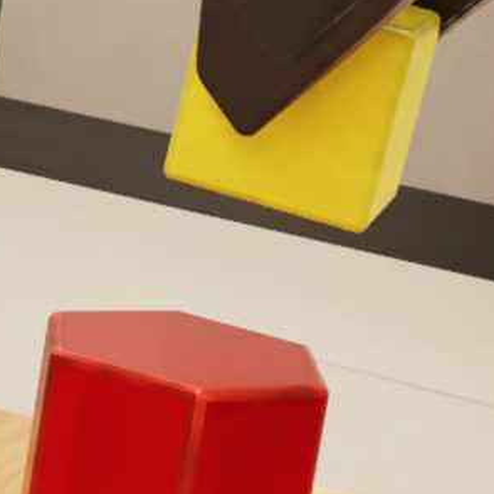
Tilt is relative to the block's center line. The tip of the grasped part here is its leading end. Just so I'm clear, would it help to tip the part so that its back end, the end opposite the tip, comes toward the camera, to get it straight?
No
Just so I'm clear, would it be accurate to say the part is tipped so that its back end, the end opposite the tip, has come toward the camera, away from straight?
Yes
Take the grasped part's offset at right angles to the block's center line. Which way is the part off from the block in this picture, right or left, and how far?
Right, 9.5 mm
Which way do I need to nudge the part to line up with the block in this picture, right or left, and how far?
Left, 9.5 mm
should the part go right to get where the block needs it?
no
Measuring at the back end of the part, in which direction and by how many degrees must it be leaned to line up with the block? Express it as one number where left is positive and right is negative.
+5°
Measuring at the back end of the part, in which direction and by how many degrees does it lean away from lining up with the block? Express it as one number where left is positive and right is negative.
-5°
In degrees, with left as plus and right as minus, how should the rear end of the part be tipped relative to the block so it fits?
+5°
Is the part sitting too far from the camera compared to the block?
Yes
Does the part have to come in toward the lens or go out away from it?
in
